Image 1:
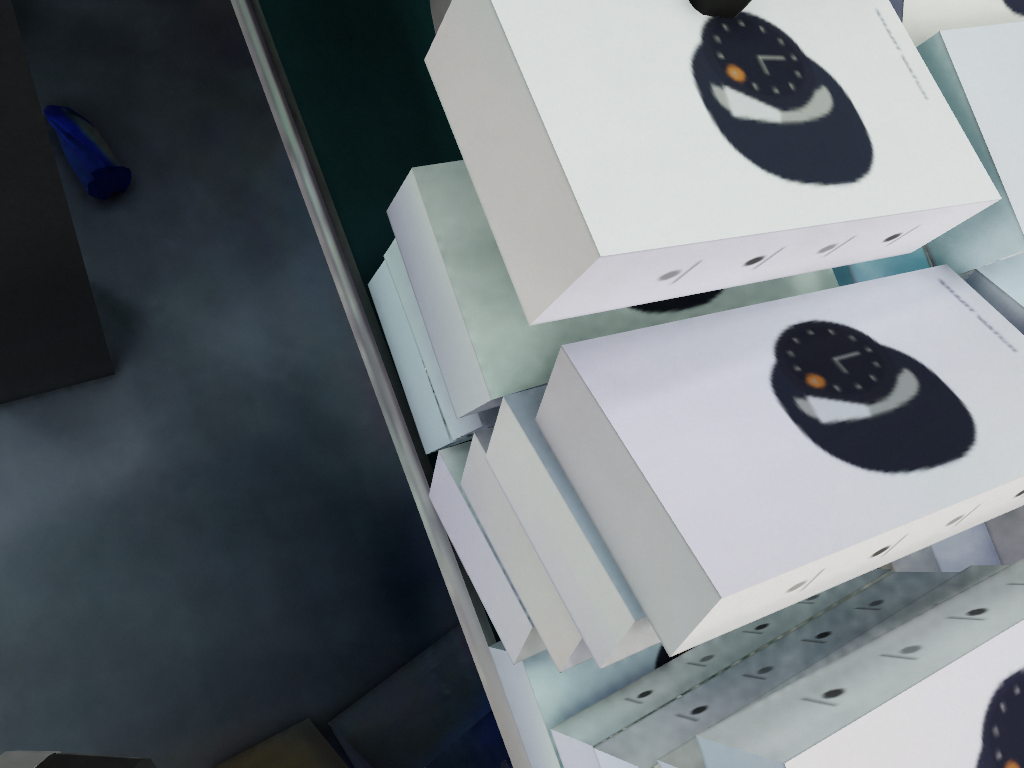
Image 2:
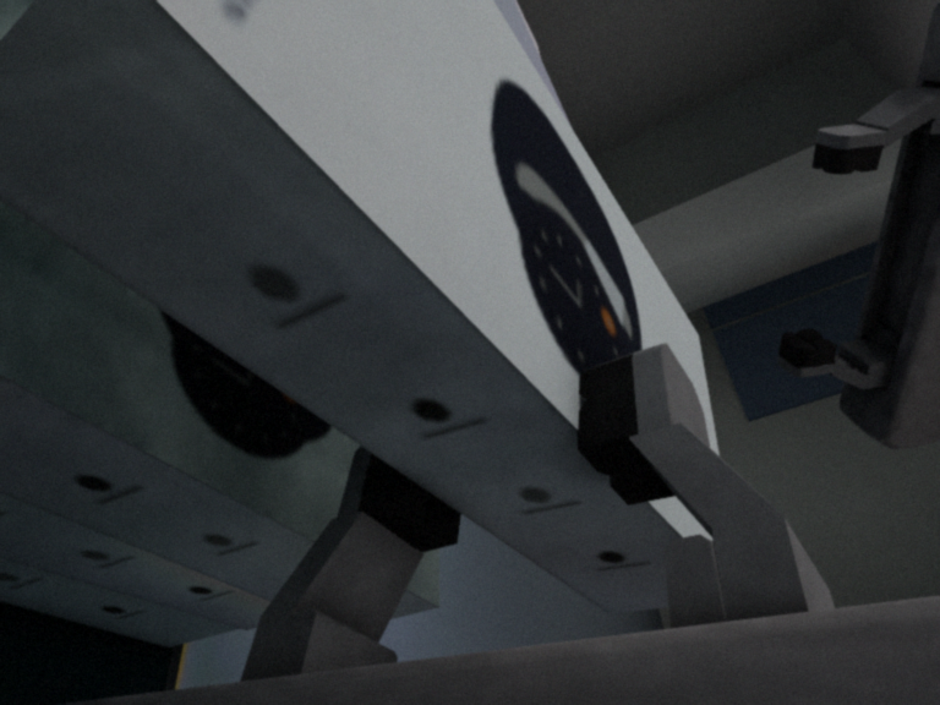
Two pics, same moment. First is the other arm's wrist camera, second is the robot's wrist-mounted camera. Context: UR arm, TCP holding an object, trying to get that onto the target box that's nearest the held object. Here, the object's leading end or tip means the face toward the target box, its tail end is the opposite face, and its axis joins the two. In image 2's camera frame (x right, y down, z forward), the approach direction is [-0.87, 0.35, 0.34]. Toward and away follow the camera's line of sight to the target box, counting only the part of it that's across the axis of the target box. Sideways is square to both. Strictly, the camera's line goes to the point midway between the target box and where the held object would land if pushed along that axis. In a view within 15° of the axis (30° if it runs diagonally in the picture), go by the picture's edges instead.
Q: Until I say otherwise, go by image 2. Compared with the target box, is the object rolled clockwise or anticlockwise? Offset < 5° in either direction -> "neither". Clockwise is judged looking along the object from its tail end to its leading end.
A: neither
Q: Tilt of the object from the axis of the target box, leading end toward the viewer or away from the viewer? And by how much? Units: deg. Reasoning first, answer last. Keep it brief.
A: If it were straight, the object would be seen about 69° from end-on
It's seen about 59° from end-on
Its tail end leans 69 - 59 = 10° toward the viewer, so its leading end points away from the viewer
Answer: 10° away
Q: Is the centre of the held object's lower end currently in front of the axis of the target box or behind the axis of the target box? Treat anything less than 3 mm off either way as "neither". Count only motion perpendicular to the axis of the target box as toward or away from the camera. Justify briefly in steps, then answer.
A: Image 2: leading end at (438, 314), target box at (260, 342)
Image 1: leading end at (700, 169), target box at (651, 237)
Let g be the gap along the axis, d the offset away from image 2's camera, and s the offset downward in image 2
s ≈ 10.7 mm
In image 2 it looks 35.4 mm out along the axis: 0.81 g + 0.59 d - 0.02 s = 35.4
In image 1 it looks 23.3 mm out along the axis: 0.65 g - 0.64 d - 0.42 s = 23.3
Solving: g = 43.5 mm, d = 0.7 mm
Answer: neither
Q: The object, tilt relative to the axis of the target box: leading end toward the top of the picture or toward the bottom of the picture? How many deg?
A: 1° up
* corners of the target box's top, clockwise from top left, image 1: (411, 165), (772, 112), (842, 293), (490, 401)
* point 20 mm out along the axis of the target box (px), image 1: (683, 214)
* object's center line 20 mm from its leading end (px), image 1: (743, 128)
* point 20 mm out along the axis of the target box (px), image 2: (328, 310)
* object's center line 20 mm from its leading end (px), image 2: (518, 282)
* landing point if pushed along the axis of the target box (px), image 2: (282, 382)
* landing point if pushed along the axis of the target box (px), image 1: (626, 225)
